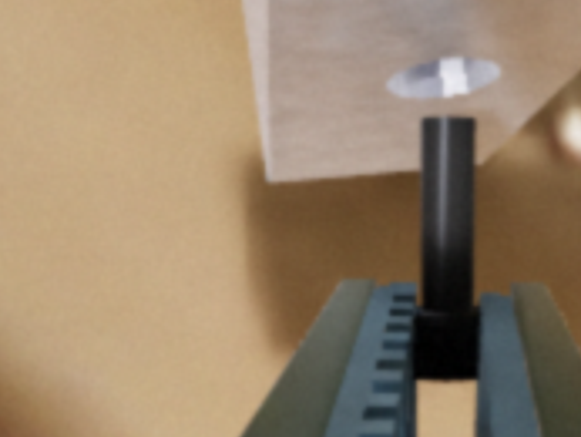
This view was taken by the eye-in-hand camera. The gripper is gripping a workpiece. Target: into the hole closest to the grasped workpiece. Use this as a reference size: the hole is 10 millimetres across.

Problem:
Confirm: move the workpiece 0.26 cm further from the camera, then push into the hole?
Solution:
Not yet. That move goes the wrong way. Swing the workpiece's tail end 8° to the right and 8° nearer to the camera, pivoting on its leading end. Shift the workpiece 0.26 cm nearer to the camera. Then slide it straight in.
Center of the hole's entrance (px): (443, 79)
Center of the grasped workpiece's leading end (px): (448, 119)
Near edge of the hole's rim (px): (440, 60)
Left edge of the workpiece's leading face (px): (420, 119)
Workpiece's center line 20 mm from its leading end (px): (447, 342)
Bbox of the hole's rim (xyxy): [386, 58, 499, 98]
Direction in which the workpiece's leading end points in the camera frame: [0.00, -0.99, -0.16]
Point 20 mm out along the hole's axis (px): (474, 310)
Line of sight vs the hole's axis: 73°
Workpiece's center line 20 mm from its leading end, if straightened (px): (477, 342)
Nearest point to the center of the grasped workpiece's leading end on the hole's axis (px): (447, 111)
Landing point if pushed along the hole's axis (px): (444, 88)
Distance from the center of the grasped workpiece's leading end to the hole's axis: 0.26 cm
